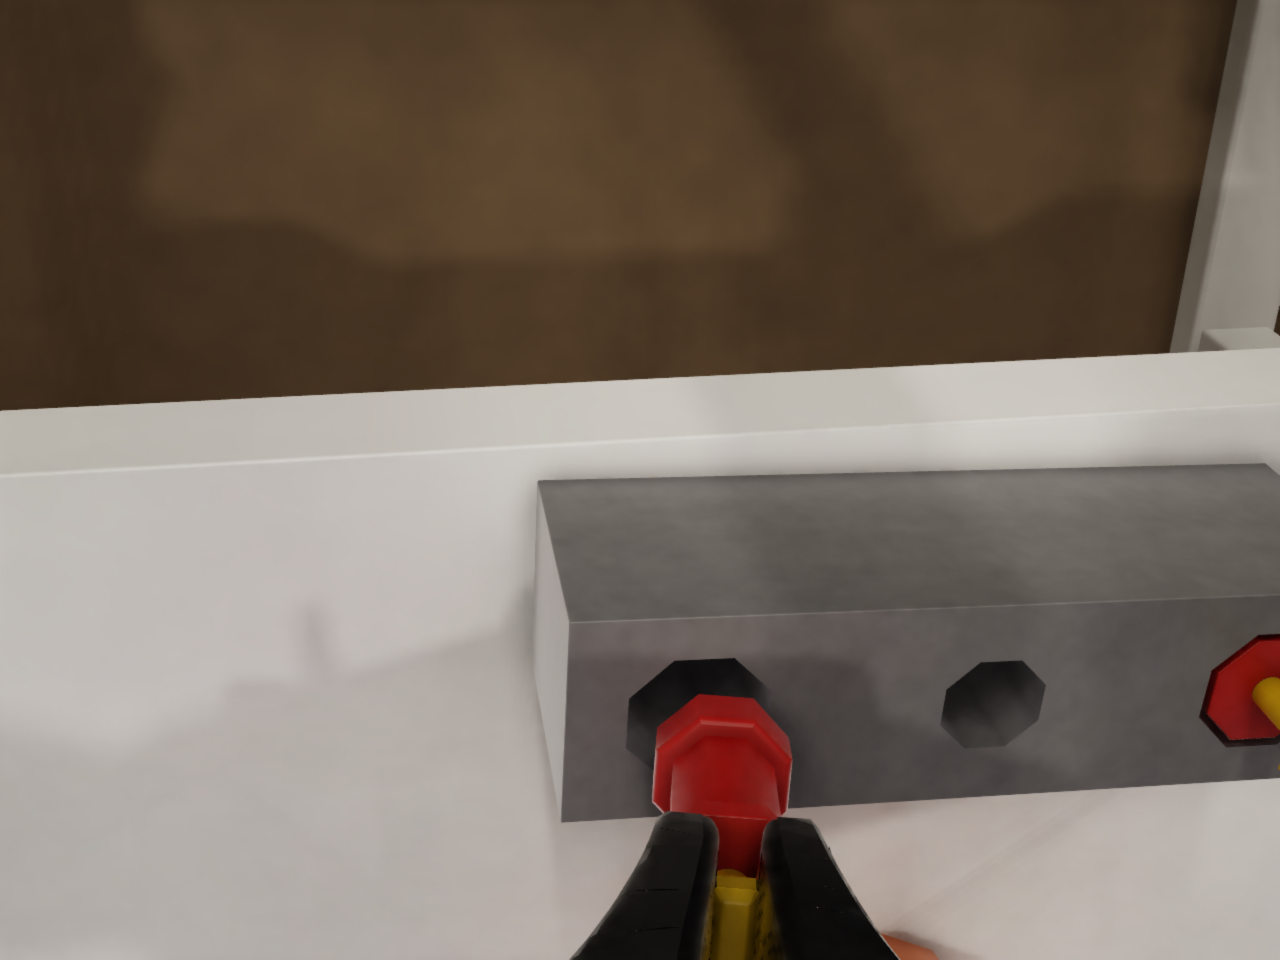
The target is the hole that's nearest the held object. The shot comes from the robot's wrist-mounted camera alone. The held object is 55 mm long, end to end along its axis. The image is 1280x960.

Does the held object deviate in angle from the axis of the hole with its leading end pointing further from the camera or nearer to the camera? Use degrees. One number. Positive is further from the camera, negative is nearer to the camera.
17
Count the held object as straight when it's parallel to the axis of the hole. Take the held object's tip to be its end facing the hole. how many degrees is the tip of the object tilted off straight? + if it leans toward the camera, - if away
-17°
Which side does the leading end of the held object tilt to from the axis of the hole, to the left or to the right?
Right
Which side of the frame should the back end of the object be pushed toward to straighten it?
Right
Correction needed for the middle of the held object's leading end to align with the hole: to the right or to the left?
Left
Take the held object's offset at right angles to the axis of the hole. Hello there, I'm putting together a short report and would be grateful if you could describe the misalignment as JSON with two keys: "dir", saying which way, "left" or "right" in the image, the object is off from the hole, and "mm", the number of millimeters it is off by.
{"dir": "right", "mm": 1}
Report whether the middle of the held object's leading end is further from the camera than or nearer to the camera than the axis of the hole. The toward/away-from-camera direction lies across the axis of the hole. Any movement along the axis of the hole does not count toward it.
Further
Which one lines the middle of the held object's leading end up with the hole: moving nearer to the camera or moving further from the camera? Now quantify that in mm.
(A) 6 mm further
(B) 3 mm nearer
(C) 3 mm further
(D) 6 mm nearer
B
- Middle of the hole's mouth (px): (699, 720)
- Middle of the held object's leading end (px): (720, 755)
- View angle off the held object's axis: 23°
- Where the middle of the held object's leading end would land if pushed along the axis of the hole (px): (712, 730)
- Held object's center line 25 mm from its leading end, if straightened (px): (760, 872)
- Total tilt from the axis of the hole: 18°
